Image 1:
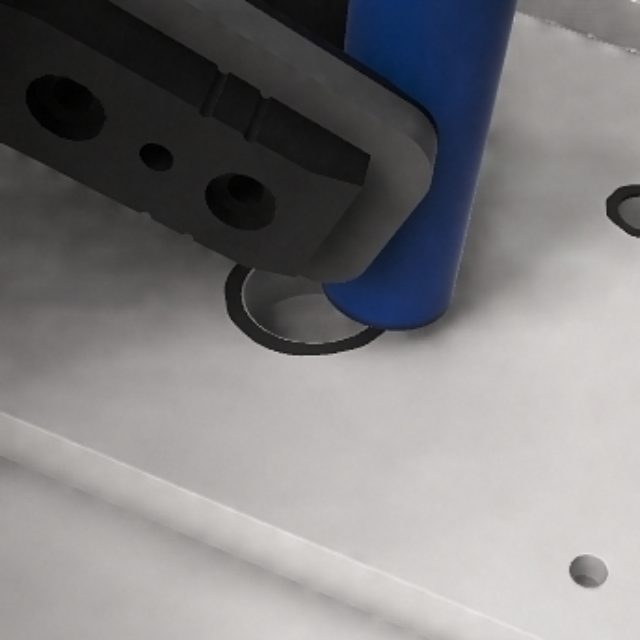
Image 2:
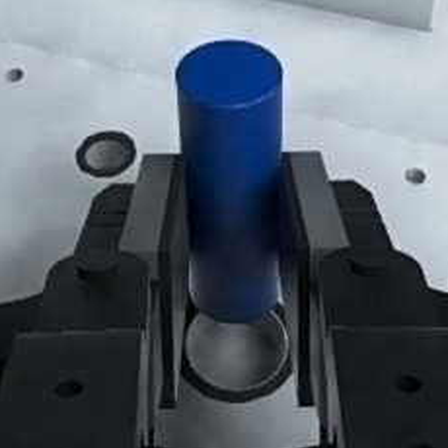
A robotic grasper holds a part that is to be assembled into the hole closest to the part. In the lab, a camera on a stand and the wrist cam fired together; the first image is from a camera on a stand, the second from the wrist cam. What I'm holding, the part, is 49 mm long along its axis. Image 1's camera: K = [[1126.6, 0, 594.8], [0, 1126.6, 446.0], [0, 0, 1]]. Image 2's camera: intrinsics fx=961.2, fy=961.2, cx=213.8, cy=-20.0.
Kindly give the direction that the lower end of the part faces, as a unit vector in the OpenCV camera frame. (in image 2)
[0.03, 0.83, 0.55]
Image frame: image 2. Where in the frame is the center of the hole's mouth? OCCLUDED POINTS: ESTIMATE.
x=236, y=342
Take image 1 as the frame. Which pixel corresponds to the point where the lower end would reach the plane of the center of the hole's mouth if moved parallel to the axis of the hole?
x=386, y=302
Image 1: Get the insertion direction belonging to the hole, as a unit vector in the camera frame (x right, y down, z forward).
[-0.16, 0.64, 0.76]
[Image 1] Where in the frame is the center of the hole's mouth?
x=314, y=292
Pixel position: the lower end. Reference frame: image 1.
x=387, y=287
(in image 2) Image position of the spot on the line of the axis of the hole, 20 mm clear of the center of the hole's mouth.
x=236, y=274
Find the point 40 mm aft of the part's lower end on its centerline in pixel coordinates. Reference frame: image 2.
x=230, y=116
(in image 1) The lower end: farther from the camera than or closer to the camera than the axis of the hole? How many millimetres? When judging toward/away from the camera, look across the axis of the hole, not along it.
closer, 1.5 mm
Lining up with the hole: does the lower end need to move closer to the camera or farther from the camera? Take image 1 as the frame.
farther
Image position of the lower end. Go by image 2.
x=235, y=287
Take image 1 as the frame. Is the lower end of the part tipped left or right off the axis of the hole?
left
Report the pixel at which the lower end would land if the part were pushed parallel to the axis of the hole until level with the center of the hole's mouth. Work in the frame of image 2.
x=235, y=295
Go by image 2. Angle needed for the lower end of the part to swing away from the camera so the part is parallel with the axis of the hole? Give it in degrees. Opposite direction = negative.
6
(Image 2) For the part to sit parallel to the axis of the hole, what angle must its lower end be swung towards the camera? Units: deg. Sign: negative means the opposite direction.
-6
